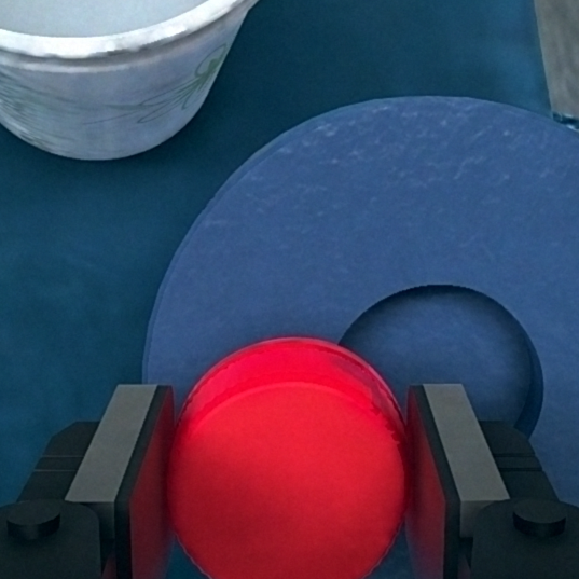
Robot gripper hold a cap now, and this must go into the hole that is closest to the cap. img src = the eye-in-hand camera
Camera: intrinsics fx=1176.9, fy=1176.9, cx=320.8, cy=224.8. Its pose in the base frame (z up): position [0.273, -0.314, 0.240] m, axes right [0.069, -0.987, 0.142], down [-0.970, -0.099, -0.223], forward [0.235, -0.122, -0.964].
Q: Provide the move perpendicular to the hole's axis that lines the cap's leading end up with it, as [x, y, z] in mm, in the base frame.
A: [5.1, -21.1, 3.6]
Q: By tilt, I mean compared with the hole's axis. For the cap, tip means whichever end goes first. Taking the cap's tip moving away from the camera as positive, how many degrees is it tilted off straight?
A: -3°
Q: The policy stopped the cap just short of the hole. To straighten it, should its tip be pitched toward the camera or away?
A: Its tip should be pitched away from the camera.
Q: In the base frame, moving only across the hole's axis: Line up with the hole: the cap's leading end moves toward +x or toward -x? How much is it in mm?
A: +x, 5 mm
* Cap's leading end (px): (291, 449)
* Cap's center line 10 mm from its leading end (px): (290, 476)
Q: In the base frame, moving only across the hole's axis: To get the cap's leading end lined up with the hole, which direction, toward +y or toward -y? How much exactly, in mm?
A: -y, 21 mm
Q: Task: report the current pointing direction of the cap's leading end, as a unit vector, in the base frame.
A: [0.39, -0.09, -0.92]
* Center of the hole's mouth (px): (435, 390)
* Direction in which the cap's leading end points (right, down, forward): [-0.01, -0.16, 0.99]
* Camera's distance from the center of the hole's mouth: 18.0 cm
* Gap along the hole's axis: 18 mm
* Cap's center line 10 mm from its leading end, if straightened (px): (291, 472)
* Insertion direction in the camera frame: [-0.03, -0.11, 0.99]
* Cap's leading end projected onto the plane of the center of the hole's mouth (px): (290, 414)
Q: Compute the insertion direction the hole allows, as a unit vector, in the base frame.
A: [0.33, -0.08, -0.94]
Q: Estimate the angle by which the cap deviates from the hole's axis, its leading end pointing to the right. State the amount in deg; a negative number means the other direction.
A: +2
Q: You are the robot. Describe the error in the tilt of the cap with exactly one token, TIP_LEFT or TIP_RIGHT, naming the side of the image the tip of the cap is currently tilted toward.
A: TIP_RIGHT
